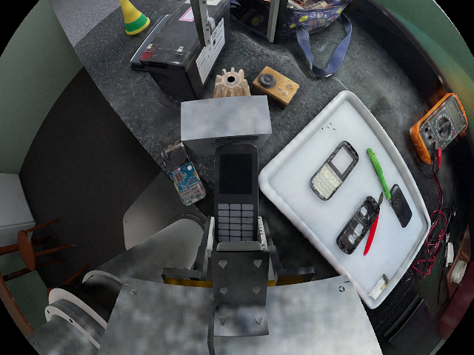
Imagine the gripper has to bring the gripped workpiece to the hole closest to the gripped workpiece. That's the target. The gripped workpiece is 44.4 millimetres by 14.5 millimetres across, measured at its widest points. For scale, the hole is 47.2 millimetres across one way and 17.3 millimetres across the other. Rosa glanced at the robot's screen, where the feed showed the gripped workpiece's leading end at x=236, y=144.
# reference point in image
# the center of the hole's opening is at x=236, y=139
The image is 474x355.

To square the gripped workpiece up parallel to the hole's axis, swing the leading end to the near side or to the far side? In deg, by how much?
0°
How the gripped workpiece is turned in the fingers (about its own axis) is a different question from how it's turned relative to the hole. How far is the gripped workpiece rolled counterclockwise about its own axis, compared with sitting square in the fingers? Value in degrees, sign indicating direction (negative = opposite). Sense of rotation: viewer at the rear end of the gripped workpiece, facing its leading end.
9
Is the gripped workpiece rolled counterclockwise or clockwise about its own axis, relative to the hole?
Counterclockwise
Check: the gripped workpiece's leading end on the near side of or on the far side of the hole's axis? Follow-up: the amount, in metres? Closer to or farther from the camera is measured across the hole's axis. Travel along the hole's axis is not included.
Can't tell exactly from this view: probably between 0.002 m to the near side and 0.015 m to the far side. I'd look again from closer, or from another side.
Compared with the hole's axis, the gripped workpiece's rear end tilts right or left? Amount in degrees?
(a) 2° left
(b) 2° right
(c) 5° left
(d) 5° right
c
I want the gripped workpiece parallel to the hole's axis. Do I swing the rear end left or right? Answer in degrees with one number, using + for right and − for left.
5
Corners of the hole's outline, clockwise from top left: x=212, y=139, x=260, y=135, x=258, y=139, x=214, y=143
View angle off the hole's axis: 75°
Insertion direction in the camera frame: [-0.08, -1.00, 0.05]
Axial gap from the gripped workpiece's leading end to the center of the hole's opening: 0.005 m
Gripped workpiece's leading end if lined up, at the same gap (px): x=237, y=144
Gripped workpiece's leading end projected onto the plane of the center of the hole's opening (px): x=236, y=140
